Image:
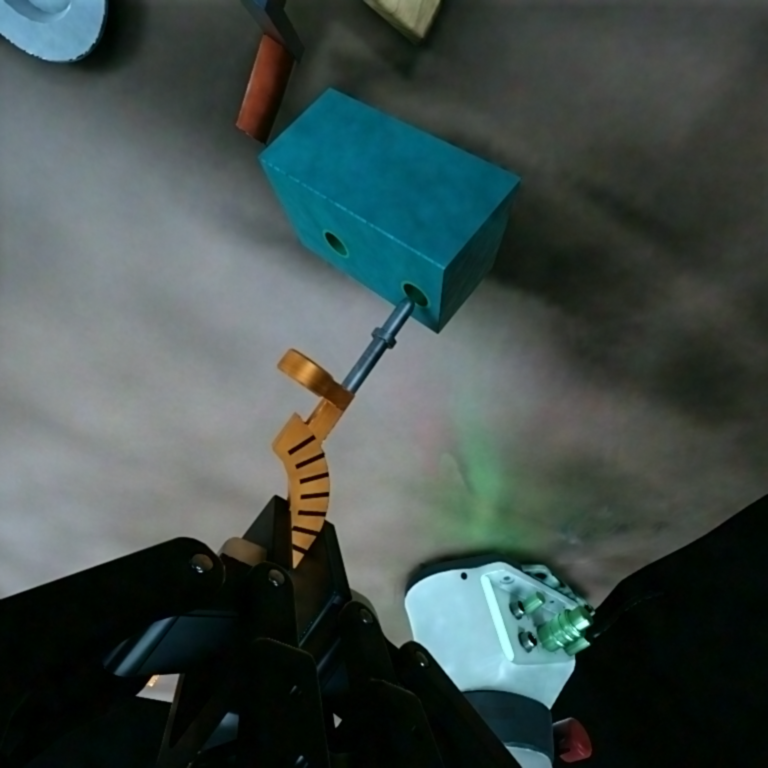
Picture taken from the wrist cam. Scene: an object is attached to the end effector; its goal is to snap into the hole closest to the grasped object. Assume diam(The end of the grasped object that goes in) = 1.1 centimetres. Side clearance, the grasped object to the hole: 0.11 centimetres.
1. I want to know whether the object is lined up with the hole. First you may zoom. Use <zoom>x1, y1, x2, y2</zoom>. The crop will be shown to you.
<zoom>340, 270, 450, 380</zoom>
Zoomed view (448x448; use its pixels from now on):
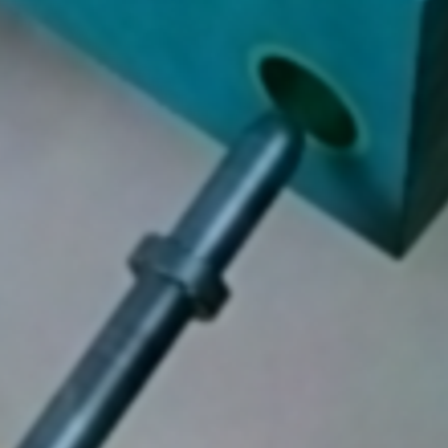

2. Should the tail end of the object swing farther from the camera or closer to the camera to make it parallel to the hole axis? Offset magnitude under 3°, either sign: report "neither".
neither

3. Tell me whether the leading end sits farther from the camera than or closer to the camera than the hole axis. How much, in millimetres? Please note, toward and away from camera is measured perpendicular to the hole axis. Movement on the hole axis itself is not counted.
0 mm

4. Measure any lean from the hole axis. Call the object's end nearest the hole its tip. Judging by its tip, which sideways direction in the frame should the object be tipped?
Right

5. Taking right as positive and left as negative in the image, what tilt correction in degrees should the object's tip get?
5°

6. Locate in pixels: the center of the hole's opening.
(307, 102)

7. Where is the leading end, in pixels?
(286, 125)

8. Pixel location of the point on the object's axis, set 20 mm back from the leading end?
(180, 276)

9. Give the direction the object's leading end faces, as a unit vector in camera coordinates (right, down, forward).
[0.56, -0.81, 0.14]

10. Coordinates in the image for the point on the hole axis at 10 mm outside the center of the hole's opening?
(248, 171)

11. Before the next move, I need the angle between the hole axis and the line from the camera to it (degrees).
66

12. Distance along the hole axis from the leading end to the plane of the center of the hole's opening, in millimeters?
3 mm

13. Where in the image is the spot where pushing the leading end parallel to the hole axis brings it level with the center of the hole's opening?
(306, 102)

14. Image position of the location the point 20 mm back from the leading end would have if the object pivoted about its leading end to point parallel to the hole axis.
(167, 266)
